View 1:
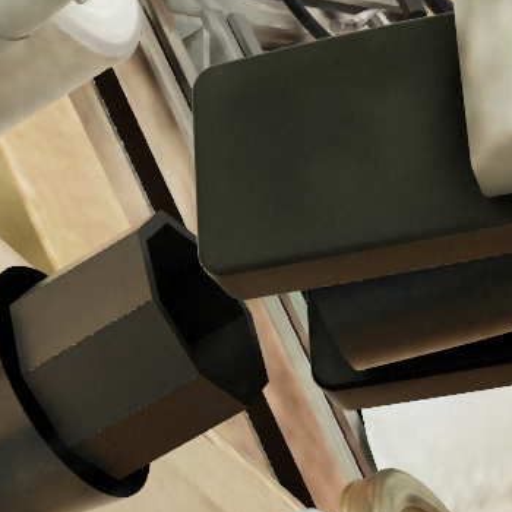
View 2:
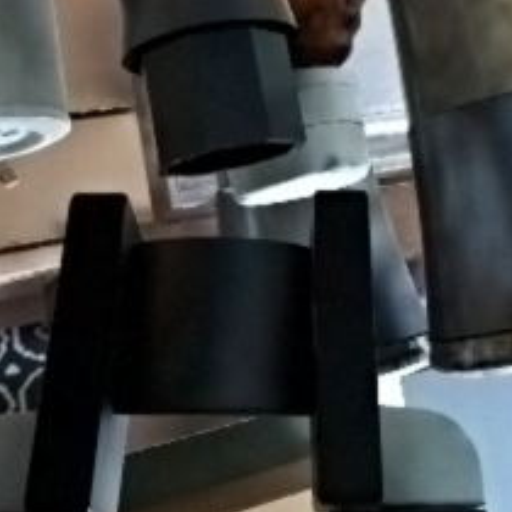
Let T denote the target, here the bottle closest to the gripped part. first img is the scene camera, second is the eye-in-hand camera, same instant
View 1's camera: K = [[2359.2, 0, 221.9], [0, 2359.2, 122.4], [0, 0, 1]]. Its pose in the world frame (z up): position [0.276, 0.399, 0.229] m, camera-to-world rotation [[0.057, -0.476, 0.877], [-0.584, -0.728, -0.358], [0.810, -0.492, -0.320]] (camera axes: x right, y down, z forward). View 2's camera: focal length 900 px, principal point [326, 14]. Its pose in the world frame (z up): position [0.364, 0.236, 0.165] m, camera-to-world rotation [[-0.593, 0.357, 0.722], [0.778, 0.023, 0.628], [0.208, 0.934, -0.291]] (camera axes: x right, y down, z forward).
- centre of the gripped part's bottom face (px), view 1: [317, 243]
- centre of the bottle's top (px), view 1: [204, 306]
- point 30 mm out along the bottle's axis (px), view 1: [463, 156]
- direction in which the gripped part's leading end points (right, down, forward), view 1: [-0.93, 0.33, 0.19]
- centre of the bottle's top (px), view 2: [230, 159]
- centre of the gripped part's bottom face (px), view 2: [224, 252]
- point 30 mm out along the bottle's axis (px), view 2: [271, 385]
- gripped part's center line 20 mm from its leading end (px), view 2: [216, 412]
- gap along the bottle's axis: 12.2 mm
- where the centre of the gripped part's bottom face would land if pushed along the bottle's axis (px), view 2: [209, 165]
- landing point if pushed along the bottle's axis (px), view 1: [216, 302]

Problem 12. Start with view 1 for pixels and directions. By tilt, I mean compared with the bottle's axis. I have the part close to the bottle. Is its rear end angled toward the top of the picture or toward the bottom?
Bottom

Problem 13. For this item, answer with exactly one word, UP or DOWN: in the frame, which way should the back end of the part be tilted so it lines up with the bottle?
UP

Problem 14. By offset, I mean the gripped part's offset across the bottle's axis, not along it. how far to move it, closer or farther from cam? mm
closer, 3.4 mm

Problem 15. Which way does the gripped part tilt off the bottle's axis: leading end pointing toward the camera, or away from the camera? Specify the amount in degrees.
toward, 8.3°

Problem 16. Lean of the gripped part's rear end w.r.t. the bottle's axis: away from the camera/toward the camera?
away

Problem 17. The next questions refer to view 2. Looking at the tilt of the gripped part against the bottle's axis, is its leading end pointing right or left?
right

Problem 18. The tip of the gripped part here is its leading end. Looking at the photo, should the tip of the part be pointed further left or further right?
It should be pointed further left.
